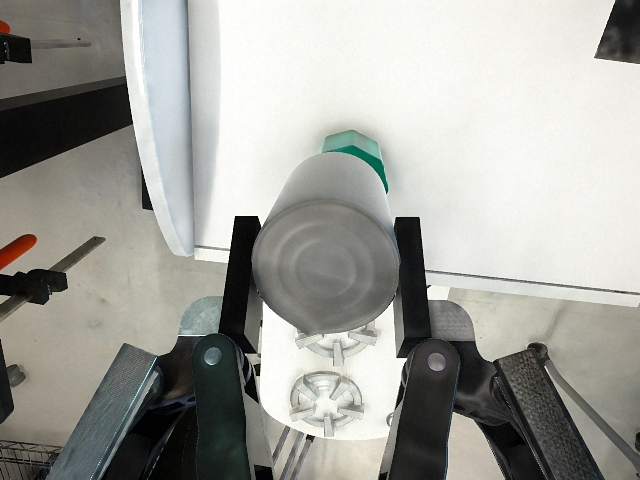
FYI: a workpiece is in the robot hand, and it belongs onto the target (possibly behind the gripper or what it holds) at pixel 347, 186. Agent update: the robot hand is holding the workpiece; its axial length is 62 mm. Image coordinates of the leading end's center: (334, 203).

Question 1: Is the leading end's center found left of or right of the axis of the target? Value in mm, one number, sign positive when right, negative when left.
-5.5
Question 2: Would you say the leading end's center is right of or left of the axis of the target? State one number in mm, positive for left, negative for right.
5.5
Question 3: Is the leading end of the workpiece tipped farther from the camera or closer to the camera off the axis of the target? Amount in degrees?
2° farther
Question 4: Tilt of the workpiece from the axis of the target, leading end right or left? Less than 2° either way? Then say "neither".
neither
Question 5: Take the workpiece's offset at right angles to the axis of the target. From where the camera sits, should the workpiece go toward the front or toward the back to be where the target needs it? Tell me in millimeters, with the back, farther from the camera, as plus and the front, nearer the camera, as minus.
+5.3 mm
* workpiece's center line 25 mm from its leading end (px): (331, 225)
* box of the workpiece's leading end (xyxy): [282, 151, 386, 250]
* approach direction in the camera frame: [0.07, -0.42, 0.91]
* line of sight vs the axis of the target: 18°
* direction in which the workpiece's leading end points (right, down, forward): [0.07, -0.39, 0.92]
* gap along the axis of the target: 39.8 mm
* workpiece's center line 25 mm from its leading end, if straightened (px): (331, 226)
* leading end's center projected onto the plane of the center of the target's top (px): (337, 175)
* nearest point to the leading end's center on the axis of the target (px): (346, 216)
